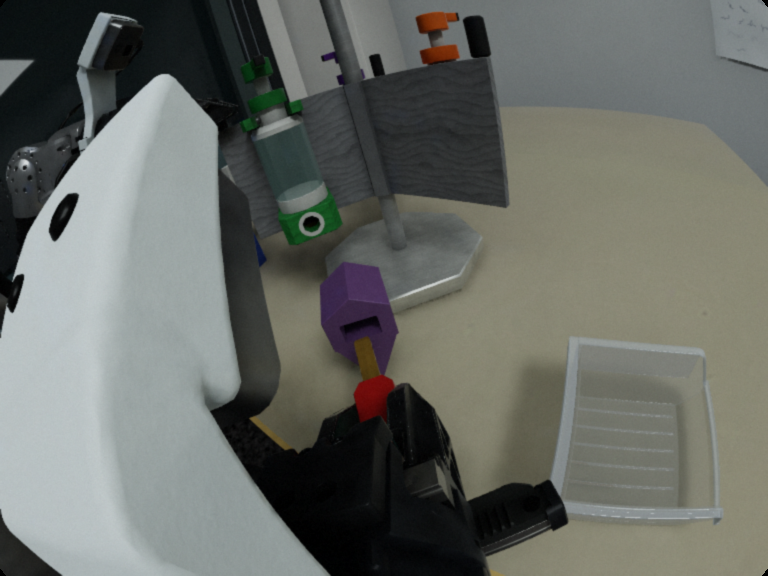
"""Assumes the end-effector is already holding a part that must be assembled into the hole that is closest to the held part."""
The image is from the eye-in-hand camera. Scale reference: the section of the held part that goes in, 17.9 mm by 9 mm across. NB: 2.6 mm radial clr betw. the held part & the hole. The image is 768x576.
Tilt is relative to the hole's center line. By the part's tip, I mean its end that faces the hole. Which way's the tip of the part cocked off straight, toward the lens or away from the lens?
Toward

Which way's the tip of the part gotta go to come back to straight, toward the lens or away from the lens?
Away

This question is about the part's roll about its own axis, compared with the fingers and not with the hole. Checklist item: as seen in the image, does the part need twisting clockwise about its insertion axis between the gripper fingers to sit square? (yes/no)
No

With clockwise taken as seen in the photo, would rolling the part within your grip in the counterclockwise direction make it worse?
No

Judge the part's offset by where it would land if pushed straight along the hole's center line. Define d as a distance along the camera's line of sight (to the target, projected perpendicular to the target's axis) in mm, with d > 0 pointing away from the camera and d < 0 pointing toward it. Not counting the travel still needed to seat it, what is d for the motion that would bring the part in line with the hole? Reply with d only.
7

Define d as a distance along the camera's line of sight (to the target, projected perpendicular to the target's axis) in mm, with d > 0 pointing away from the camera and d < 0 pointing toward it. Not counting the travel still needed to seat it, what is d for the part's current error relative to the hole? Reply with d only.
-7

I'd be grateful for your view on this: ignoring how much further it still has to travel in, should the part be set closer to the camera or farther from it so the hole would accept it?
farther

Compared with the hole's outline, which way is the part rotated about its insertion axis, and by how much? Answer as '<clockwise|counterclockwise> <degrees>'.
counterclockwise 4

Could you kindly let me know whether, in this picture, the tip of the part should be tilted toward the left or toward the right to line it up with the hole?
The tip should be tilted toward the right.

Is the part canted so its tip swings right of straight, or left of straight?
Left

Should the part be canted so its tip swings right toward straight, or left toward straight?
Right
